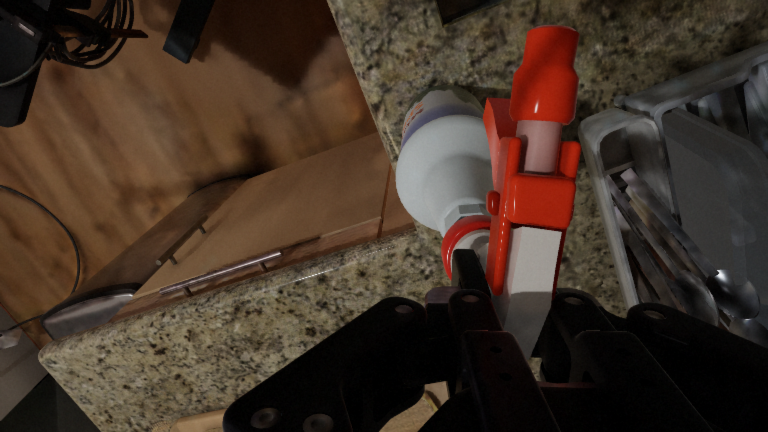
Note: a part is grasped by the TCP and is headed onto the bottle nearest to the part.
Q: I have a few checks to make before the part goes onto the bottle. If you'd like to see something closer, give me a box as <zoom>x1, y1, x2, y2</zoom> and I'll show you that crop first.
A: <zoom>260, 22, 670, 432</zoom>
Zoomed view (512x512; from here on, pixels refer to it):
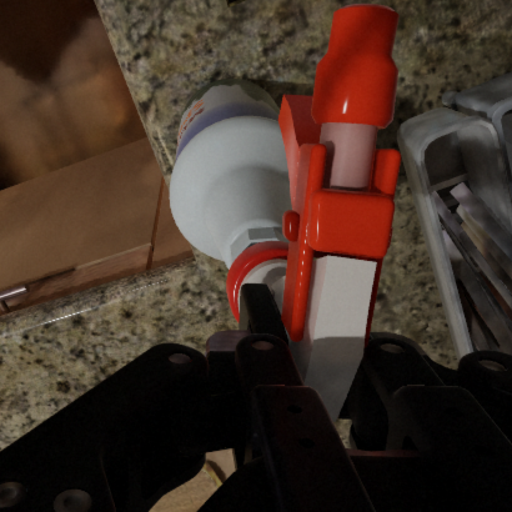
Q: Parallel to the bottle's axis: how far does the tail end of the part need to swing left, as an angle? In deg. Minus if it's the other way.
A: 4
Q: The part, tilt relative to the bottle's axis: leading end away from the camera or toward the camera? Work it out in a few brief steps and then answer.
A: If it were straight, the part would be seen about 30° from end-on
It's seen about 17° from end-on
Its tail end leans 30 - 17 = 13° toward the camera, so its leading end points away from the camera
Answer: away
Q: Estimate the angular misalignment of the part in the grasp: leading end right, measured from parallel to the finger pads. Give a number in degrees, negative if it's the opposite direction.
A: 1
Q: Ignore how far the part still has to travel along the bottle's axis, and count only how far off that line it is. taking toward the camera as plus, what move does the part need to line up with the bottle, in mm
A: -7.7 mm
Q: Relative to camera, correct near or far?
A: Far
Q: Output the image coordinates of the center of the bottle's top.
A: [263, 267]
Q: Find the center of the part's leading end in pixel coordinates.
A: [272, 285]
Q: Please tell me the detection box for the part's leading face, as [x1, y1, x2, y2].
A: [226, 240, 318, 329]
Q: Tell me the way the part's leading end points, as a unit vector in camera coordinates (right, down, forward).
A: [0.06, -0.18, 0.98]
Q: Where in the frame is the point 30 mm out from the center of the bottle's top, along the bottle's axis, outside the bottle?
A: [272, 304]
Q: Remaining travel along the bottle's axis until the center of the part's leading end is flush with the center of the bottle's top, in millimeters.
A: 29.6 mm
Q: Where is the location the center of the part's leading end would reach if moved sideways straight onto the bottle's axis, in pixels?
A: [272, 304]
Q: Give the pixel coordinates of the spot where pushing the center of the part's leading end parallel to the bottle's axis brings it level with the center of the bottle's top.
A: [262, 250]
